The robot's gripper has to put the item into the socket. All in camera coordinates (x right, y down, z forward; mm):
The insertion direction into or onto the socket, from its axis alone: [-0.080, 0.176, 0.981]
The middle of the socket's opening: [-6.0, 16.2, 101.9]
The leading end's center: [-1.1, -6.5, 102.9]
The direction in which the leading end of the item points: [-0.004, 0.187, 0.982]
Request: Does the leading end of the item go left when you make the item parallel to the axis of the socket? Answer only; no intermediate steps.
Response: Yes

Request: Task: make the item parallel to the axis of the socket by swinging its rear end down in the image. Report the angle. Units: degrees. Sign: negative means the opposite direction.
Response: +1

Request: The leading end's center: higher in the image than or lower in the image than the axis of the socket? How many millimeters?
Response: Higher, 23 mm

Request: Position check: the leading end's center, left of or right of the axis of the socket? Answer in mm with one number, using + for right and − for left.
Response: +5
